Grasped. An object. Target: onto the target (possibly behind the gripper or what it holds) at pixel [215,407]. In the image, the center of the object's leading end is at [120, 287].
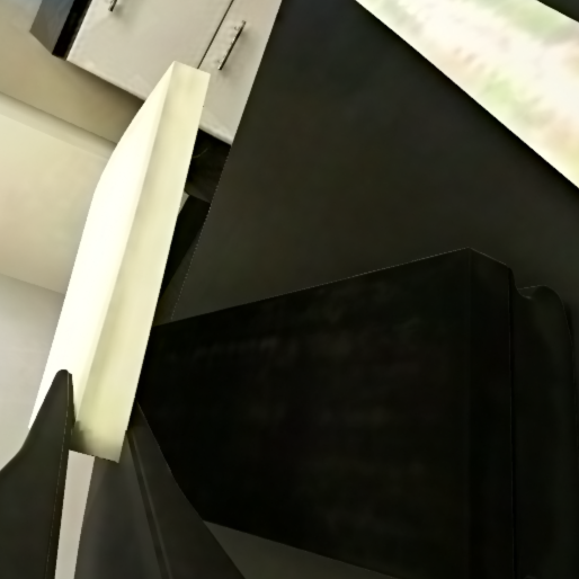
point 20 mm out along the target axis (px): [146, 389]
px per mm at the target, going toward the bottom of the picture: 4.1
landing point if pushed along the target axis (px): [218, 320]

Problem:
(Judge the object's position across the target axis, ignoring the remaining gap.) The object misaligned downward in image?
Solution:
No

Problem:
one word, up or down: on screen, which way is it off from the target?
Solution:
up

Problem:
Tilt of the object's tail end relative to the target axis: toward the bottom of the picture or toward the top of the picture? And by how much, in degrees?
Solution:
0°

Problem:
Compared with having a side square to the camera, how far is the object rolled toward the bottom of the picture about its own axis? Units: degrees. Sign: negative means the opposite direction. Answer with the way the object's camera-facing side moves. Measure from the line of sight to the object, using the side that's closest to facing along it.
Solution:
-14

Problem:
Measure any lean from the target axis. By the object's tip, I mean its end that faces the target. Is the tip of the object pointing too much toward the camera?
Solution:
Yes

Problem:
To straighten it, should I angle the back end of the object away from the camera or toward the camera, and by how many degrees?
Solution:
Toward the camera, 12 degrees

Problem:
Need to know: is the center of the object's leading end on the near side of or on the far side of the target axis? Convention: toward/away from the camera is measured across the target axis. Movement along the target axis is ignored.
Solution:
far side

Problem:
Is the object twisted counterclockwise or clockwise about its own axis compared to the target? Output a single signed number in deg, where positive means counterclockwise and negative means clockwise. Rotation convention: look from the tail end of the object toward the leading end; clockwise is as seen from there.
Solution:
-3
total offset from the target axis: 24 mm
